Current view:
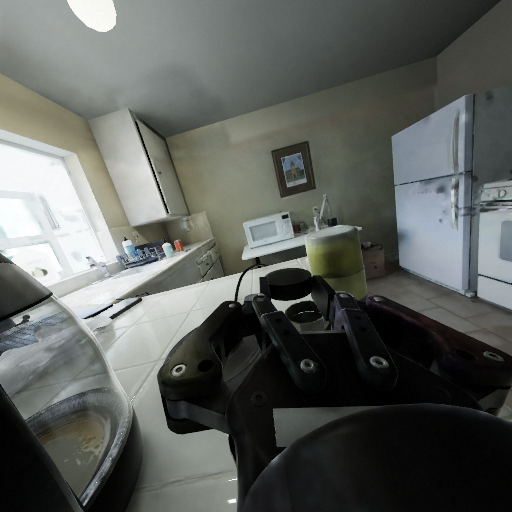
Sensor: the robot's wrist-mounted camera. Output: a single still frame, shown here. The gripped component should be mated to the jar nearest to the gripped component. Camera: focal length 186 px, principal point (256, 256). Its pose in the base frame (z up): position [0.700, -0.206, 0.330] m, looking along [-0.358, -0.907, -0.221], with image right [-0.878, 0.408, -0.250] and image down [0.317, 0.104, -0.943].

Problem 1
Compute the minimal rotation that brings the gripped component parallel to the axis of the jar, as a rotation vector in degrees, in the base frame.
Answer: [3, 4, 0]
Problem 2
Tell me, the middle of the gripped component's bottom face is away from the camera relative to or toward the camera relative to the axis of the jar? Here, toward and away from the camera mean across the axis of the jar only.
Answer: away
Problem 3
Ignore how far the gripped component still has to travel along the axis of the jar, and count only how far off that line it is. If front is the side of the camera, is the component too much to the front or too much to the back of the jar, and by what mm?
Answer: Too much to the back, 8.1 mm.
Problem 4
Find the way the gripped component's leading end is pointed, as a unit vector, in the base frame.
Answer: [0.07, -0.05, -1.00]
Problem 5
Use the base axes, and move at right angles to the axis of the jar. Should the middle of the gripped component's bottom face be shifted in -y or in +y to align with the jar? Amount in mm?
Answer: 12.4 mm +y
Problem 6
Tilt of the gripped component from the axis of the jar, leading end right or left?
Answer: left
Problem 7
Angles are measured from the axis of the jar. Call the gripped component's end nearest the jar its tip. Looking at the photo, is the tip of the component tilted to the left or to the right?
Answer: To the left.
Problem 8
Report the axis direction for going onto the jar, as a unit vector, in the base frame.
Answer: [0.00, 0.00, -1.00]
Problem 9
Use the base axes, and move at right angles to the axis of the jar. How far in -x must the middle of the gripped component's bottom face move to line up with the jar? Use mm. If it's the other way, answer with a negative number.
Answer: 5.1
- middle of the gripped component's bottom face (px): (288, 289)
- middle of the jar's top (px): (305, 311)
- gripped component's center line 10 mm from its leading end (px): (287, 279)
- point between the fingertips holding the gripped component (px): (288, 285)
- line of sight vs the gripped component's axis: 65°
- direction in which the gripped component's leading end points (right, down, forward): [0.17, 0.96, 0.24]
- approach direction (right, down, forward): [0.25, 0.94, 0.22]
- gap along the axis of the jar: 20.1 mm
